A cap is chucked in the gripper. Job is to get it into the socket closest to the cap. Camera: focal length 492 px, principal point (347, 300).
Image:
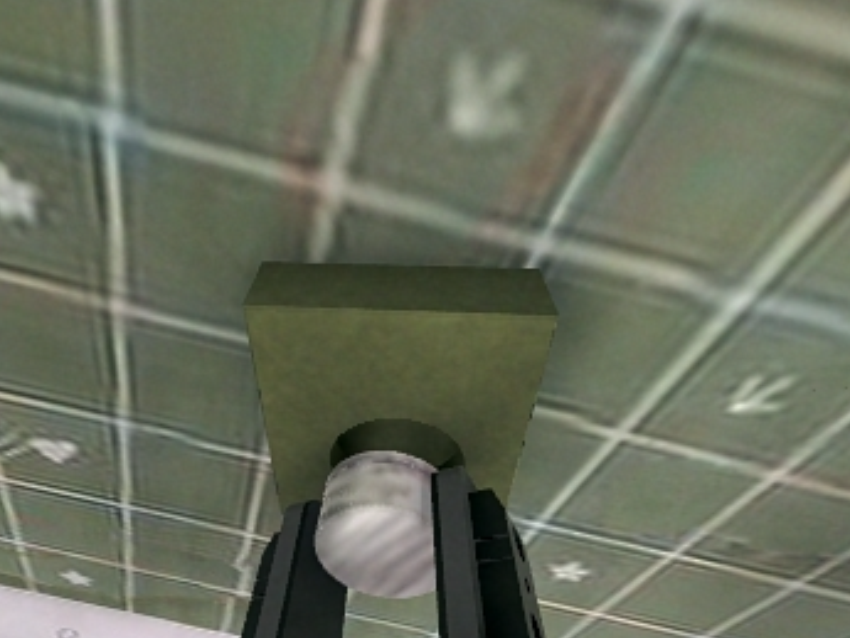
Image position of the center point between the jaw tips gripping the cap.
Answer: (386, 531)
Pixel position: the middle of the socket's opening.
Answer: (396, 464)
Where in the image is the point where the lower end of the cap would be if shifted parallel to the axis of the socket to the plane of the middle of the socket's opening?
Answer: (389, 463)
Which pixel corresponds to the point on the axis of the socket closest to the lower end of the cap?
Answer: (395, 498)
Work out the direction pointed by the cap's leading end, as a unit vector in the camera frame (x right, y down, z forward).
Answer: [0.15, -0.47, 0.87]
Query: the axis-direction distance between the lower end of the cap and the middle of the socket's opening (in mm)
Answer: 9.8 mm
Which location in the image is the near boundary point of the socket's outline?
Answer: (397, 418)
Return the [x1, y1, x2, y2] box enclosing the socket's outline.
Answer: [329, 418, 464, 503]
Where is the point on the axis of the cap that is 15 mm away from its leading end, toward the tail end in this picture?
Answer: (383, 553)
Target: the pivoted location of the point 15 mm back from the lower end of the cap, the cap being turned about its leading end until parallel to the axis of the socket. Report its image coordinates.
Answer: (386, 558)
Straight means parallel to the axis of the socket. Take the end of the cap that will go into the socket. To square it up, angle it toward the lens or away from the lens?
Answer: Toward the lens
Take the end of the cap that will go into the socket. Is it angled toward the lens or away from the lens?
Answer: Away from the lens
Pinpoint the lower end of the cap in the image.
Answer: (388, 497)
